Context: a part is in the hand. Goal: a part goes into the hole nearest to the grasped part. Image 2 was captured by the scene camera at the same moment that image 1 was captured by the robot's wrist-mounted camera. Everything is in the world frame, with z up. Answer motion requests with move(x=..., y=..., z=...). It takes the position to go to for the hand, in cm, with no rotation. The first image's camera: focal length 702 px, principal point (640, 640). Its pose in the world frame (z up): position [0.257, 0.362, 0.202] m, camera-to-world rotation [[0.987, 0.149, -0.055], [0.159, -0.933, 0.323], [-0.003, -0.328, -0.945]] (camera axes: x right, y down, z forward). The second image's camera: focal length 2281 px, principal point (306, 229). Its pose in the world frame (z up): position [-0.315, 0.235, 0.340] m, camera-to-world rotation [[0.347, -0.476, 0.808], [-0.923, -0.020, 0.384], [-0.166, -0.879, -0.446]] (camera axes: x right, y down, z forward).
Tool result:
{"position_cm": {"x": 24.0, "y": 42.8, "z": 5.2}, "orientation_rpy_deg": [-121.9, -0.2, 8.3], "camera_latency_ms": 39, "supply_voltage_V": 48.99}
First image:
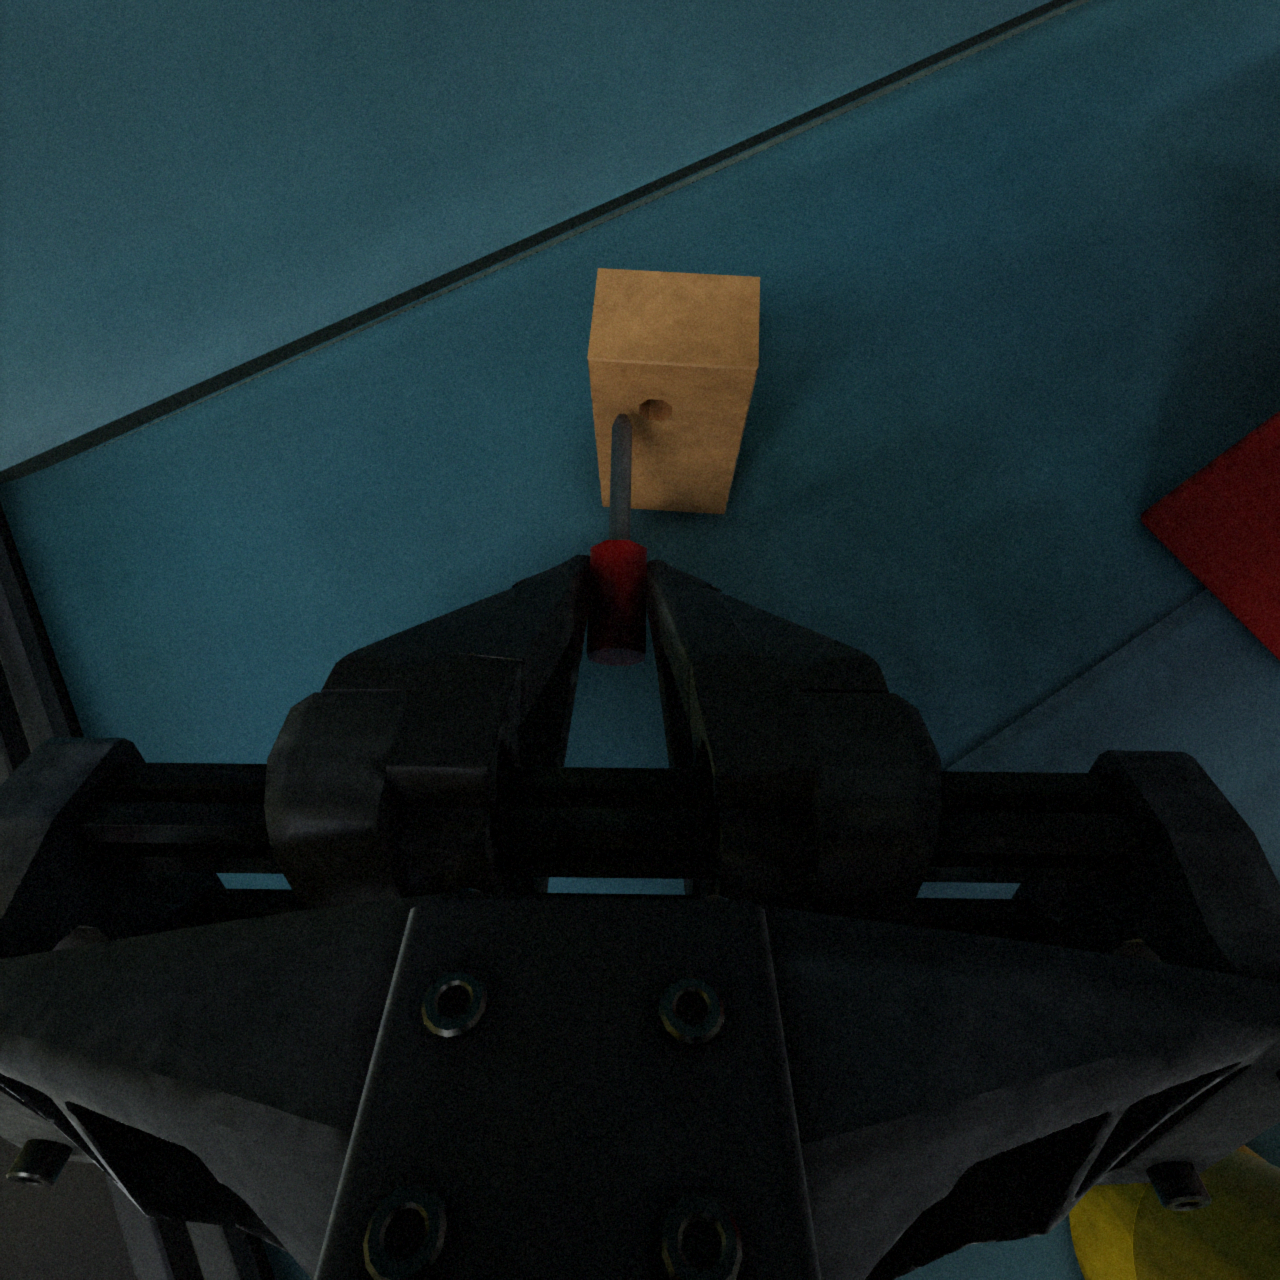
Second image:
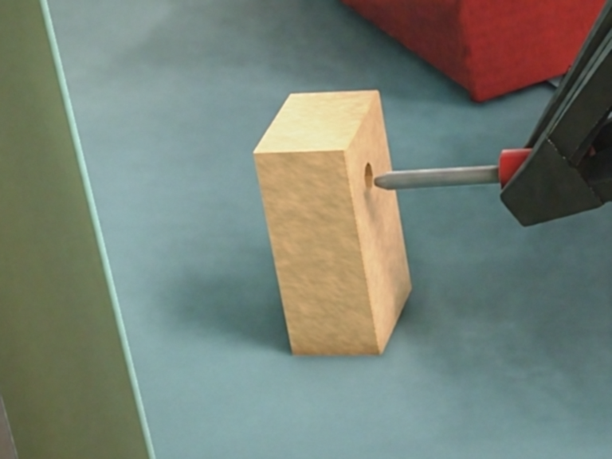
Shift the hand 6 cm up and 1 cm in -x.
move(x=23.0, y=42.8, z=11.2)
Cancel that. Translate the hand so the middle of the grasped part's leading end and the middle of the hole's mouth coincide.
move(x=24.8, y=43.3, z=5.0)
